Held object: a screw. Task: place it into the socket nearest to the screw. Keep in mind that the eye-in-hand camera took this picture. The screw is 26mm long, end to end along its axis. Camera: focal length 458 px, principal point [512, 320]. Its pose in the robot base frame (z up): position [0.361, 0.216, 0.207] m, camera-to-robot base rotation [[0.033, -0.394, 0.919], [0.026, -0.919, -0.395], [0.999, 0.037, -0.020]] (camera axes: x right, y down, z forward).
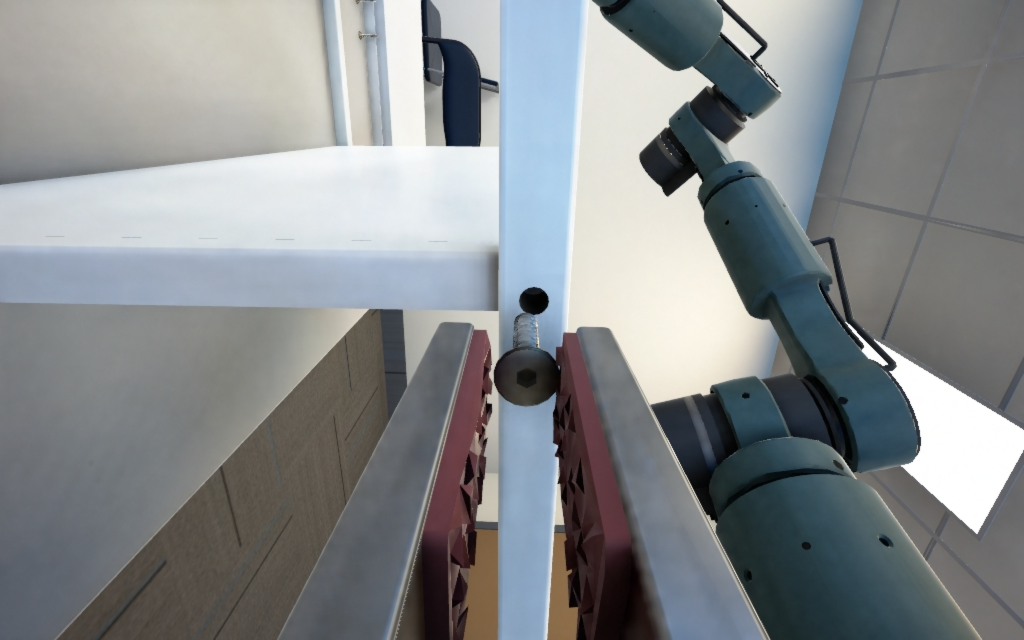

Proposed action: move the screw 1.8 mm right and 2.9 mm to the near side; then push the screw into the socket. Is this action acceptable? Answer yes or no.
No. Tilt the screw's tail end 4° to the far side, pivoting on its leading end. Then make that move, and slide it straight in.
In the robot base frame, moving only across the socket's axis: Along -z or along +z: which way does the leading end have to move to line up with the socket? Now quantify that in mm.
+z, 1.7 mm
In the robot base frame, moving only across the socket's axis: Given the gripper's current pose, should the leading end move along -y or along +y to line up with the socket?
+y
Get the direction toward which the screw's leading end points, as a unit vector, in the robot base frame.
[1.00, -0.07, -0.01]
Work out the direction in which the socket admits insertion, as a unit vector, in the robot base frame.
[1.00, 0.00, 0.00]
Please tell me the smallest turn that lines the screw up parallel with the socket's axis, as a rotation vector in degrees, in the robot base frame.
[0, -1, 4]
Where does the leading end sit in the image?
[525, 322]
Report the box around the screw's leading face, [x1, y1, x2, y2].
[514, 311, 536, 333]
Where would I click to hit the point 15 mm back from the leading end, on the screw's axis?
[526, 350]
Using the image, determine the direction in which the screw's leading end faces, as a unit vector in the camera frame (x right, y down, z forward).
[0.02, -0.33, 0.94]
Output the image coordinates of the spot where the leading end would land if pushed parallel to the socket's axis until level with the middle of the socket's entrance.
[525, 313]
